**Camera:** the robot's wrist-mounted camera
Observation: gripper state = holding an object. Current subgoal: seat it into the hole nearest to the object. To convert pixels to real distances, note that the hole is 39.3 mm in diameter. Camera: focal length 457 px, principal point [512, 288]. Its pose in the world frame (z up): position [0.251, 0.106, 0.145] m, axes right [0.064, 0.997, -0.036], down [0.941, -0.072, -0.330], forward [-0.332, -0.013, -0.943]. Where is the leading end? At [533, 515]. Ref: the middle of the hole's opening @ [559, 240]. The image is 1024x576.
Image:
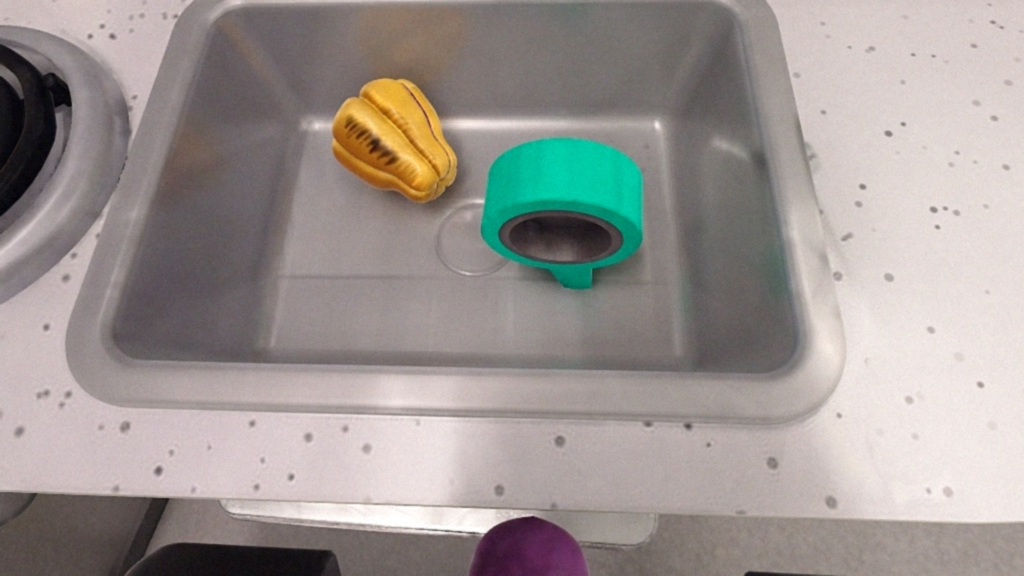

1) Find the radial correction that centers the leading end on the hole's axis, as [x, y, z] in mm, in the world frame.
[0.4, 2.2, -0.6]
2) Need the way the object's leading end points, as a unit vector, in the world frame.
[-0.99, 0.15, 0.01]
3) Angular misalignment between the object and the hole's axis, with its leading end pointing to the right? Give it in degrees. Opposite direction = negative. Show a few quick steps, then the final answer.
Leading end at [533, 515]
10 mm back along its center line: [530, 551]
If it were straight, that would be at [530, 551]
The difference has a component of 0.3 px to the right
At about 3.29 px/mm, that's 0.3 / 3.29 = 0.1 mm
Its rear end leans asin(0.1 / 10) = 1° that way, so its leading end points to the left
Final answer: -1
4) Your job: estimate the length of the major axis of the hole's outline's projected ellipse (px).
104 px
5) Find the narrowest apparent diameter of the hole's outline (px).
45 px
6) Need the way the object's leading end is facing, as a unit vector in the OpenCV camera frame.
[0.09, -0.94, 0.32]
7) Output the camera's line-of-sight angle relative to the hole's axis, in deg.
65 degrees
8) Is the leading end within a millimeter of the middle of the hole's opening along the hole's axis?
No
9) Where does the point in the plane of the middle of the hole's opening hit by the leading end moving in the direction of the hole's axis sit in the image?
[554, 239]
